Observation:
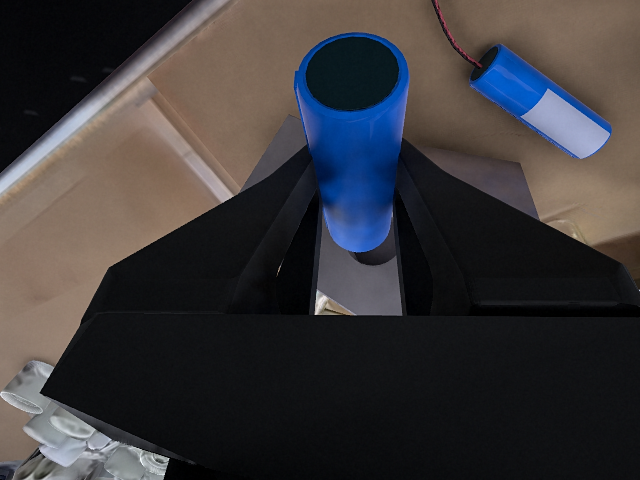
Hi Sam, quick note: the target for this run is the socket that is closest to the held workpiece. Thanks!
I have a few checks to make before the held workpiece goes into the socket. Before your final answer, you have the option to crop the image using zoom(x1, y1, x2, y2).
zoom(160, 90, 470, 400)
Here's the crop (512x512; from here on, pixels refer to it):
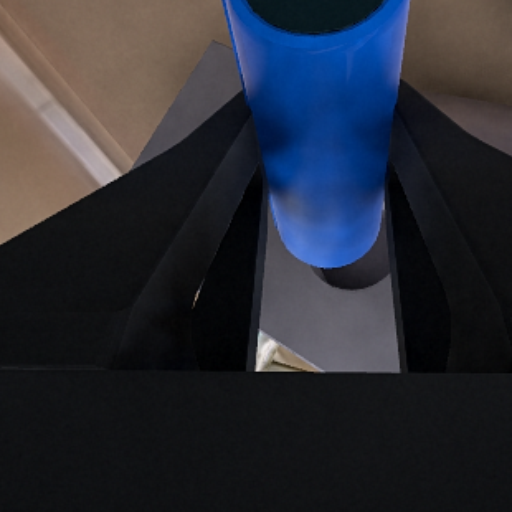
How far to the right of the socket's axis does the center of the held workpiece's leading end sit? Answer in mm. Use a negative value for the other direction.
1.0
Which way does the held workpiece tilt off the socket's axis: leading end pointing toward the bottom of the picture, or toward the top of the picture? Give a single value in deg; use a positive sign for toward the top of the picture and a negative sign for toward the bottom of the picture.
-6
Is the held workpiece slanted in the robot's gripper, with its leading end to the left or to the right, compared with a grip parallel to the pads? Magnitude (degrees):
0 degrees
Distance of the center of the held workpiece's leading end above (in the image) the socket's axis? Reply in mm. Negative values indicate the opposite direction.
-4.8
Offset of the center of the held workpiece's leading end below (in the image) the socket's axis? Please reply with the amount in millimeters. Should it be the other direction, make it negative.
4.8
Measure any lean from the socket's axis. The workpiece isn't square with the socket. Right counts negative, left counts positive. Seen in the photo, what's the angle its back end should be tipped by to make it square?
12°
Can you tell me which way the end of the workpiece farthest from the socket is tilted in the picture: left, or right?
Right
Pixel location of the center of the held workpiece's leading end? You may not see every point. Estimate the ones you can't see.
[327, 222]
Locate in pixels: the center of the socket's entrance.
[351, 241]
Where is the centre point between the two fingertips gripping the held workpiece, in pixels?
[324, 113]
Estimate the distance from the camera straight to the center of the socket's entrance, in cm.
18.0 cm
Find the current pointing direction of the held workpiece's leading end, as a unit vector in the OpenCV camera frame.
[0.11, 0.36, 0.93]
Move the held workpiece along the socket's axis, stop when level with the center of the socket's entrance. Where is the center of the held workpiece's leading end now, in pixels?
[356, 258]
